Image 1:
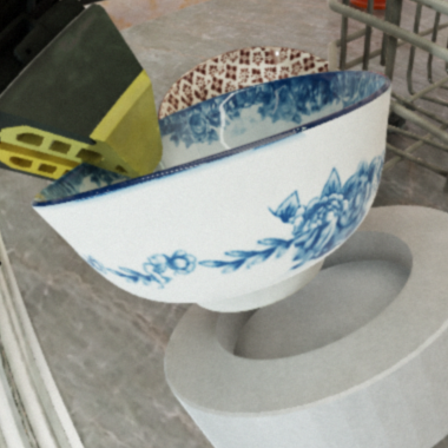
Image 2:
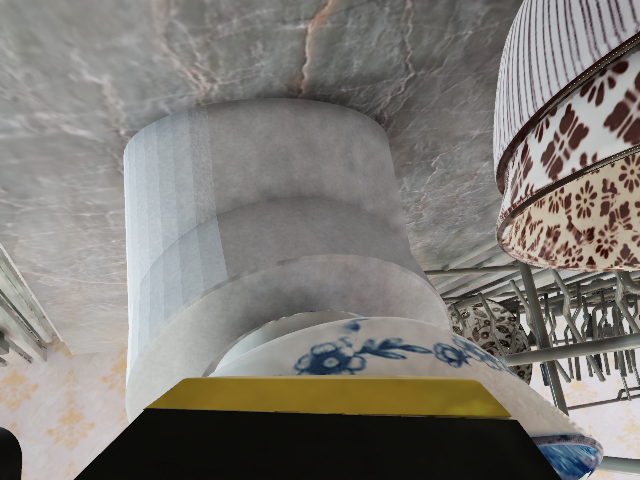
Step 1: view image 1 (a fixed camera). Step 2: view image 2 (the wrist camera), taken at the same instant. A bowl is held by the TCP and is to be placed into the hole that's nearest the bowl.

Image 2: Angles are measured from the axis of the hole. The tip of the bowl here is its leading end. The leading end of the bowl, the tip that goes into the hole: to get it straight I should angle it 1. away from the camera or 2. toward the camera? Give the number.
1
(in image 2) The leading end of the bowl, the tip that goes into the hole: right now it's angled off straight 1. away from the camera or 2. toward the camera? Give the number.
2
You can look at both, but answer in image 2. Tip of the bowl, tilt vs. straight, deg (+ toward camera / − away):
9°
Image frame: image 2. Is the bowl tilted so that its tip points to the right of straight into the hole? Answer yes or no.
no
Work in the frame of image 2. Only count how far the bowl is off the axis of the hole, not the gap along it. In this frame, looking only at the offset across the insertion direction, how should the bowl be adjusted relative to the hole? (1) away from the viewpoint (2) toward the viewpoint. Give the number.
1
